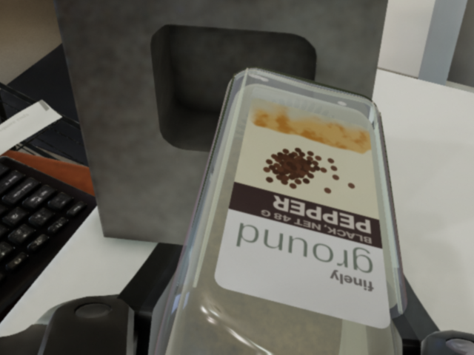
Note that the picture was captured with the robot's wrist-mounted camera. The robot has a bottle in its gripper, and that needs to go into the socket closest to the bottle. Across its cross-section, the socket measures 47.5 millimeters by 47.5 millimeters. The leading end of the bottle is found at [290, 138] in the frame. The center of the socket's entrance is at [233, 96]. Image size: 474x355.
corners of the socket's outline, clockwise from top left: [147, 22], [319, 35], [308, 161], [161, 147]
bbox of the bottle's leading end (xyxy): [205, 57, 386, 209]
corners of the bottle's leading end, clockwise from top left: [237, 57], [386, 98], [338, 209], [205, 174]
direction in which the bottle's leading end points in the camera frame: [0.10, -0.48, 0.87]
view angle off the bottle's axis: 35°
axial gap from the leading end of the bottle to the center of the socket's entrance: 0.0091 m
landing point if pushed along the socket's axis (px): [293, 117]

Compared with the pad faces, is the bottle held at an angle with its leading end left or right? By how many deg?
right, 1°

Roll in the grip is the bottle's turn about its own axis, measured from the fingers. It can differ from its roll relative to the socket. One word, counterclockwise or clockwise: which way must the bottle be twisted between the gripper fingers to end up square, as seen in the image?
counterclockwise

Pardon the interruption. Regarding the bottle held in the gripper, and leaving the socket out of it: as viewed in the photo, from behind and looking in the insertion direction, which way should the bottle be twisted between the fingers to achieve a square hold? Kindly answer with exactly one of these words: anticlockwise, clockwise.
anticlockwise

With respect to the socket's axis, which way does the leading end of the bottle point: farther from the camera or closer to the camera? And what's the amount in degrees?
farther, 7°

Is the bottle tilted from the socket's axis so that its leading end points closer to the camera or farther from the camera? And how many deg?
farther, 7°

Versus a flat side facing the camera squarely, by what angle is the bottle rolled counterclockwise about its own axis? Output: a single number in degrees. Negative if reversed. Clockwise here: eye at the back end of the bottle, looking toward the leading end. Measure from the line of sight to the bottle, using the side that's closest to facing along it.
-12

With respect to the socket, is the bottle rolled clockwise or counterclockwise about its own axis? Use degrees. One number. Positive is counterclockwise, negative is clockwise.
-13

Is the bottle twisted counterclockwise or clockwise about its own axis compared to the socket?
clockwise

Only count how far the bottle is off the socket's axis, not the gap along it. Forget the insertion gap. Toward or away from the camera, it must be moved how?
Toward the camera

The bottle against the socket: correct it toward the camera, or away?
toward the camera
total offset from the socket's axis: 0.0192 m
